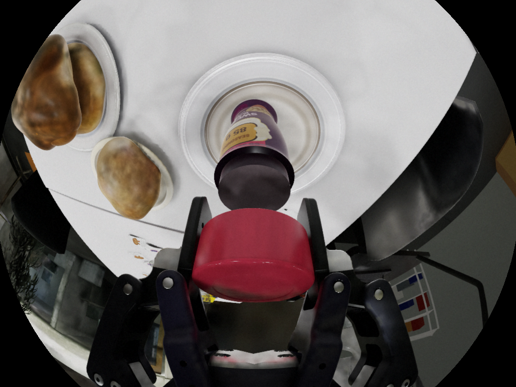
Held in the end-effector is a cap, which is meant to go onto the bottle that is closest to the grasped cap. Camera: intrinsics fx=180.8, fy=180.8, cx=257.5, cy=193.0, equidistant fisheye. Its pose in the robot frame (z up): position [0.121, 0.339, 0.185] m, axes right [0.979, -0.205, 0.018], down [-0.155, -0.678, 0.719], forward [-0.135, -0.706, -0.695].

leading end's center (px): (254, 244)
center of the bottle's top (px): (254, 194)
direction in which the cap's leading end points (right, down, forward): [0.01, -0.65, 0.76]
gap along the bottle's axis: 33 mm
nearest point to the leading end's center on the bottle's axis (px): (254, 244)
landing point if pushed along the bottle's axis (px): (253, 194)
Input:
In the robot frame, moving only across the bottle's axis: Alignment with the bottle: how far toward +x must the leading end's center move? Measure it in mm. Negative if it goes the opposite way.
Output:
0
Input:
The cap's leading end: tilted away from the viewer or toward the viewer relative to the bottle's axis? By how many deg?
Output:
5 degrees away
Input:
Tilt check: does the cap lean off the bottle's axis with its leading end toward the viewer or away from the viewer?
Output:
away
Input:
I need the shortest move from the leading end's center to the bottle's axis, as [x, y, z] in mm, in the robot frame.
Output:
[0.3, -0.1, 0.0]
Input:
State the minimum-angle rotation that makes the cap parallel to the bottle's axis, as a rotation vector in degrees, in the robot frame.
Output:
[6, 0, 0]
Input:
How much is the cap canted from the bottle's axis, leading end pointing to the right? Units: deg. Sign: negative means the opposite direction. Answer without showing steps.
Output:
1
